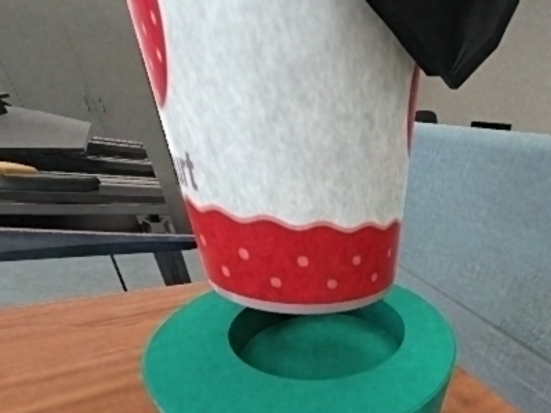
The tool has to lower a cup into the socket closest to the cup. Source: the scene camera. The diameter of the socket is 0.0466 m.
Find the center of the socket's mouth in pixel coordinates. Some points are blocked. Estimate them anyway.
(325, 322)

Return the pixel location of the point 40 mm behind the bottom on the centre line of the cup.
(299, 68)

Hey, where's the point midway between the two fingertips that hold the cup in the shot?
(291, 35)

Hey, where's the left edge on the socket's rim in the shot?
(230, 326)

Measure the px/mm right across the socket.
3.7

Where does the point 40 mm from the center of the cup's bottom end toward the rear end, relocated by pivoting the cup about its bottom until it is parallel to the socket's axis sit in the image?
(297, 67)

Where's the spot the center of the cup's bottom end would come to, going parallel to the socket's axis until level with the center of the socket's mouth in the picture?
(314, 318)

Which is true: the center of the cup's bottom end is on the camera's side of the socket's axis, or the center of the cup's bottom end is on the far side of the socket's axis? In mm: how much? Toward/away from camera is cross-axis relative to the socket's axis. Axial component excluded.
far side, 2 mm

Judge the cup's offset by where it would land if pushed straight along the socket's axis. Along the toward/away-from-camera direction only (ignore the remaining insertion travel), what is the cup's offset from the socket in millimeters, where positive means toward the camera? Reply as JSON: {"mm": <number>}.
{"mm": -2}
